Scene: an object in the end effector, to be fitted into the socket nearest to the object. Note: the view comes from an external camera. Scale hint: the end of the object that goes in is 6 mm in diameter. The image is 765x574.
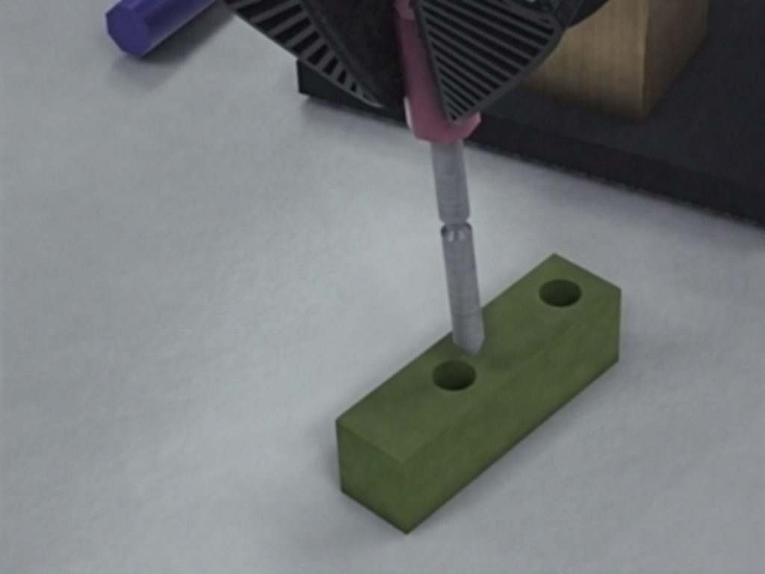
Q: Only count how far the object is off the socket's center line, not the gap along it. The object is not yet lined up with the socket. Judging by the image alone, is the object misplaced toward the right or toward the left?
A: Toward the right

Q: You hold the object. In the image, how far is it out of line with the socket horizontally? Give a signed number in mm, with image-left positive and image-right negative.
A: -3 mm

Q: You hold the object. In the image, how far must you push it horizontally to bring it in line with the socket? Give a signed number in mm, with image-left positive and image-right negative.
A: +3 mm

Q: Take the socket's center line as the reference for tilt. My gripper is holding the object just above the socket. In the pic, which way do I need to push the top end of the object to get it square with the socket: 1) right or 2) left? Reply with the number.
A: 1

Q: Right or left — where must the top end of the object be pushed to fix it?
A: It must be pushed to the right.
